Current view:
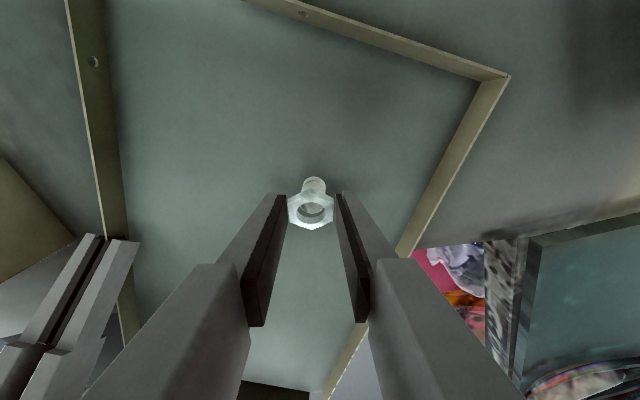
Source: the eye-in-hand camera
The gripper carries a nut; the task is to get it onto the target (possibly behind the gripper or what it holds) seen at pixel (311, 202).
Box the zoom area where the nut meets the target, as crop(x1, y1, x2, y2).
crop(250, 150, 350, 250)
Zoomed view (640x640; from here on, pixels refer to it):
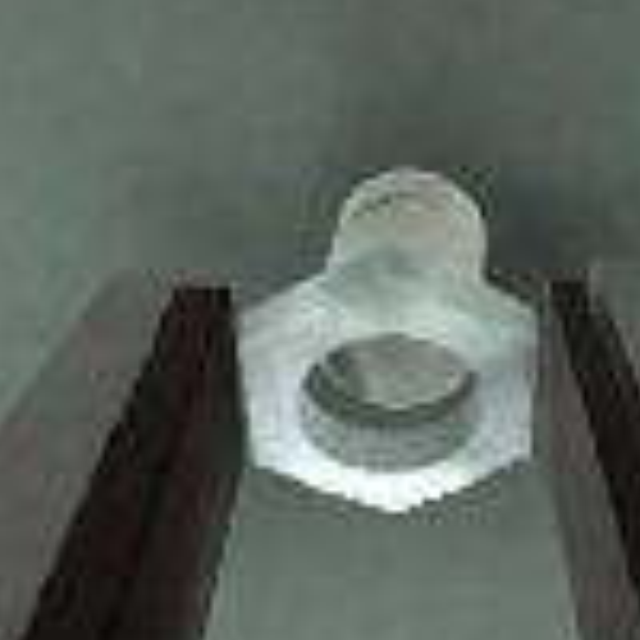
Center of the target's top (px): [395, 336]
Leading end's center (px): [390, 366]
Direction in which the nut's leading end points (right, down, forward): [-0.04, -0.64, 0.77]
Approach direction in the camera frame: [0.03, -0.41, 0.91]
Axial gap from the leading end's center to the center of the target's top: 3 mm
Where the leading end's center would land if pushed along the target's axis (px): [393, 344]
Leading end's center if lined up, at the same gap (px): [391, 357]
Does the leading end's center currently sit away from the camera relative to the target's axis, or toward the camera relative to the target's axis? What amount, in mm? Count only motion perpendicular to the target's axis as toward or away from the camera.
Away, 1 mm
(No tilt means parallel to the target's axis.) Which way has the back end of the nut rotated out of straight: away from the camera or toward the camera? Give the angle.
Away from the camera, 15°
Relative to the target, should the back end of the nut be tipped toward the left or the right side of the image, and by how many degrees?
Toward the left side, 6 degrees
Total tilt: 16°
